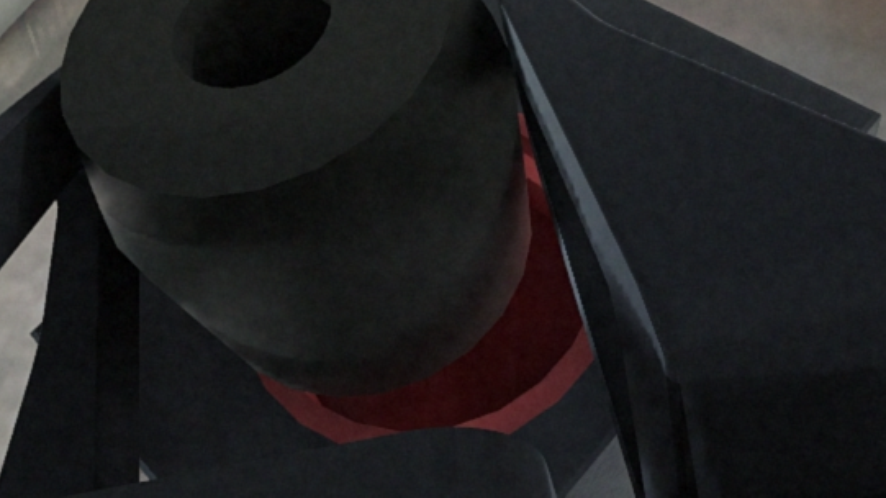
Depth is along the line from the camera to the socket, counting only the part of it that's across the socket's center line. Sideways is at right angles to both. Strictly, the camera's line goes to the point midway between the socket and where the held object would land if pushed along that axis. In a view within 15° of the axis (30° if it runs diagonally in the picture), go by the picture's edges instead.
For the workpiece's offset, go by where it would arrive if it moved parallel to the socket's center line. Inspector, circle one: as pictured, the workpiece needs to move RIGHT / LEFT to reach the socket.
Right
